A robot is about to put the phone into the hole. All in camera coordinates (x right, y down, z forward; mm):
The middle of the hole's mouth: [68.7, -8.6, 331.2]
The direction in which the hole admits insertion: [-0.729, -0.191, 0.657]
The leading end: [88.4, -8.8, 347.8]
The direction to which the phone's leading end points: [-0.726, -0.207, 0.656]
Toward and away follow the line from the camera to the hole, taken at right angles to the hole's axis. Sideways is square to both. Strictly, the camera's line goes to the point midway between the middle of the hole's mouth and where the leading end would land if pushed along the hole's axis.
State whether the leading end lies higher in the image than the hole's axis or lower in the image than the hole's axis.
higher
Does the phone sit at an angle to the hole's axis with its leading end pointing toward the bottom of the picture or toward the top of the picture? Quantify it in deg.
up, 1 degree
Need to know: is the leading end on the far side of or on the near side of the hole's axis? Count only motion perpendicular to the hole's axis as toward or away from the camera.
far side
